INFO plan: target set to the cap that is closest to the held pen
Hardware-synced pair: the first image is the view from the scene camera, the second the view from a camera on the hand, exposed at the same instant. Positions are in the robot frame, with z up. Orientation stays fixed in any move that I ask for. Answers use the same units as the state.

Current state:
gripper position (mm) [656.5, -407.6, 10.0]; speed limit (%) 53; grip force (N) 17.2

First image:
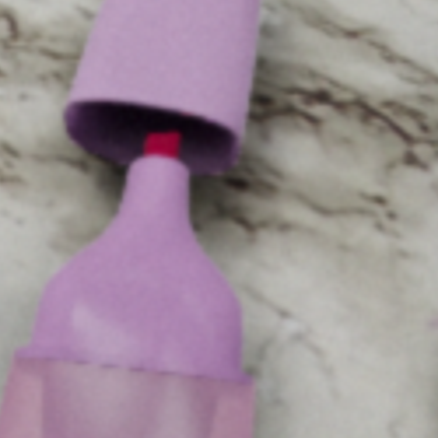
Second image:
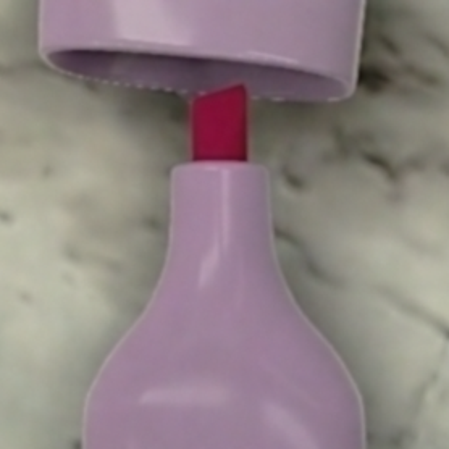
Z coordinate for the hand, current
10.0
